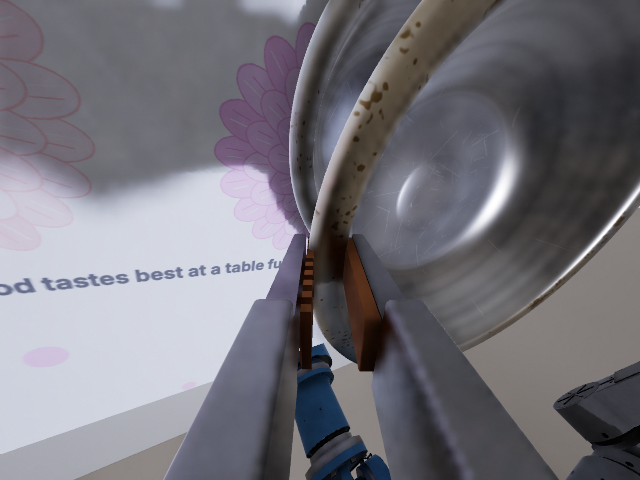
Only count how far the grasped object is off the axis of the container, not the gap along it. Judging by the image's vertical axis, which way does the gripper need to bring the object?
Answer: Up
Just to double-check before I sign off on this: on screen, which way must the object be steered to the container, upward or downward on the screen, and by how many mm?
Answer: Upward, 25 mm
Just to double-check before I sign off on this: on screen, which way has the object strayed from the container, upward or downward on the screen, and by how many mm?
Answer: Downward, 25 mm
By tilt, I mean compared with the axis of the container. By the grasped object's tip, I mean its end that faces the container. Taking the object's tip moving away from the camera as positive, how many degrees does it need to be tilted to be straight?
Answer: -7.5°
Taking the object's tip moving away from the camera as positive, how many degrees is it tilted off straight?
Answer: 7.5°
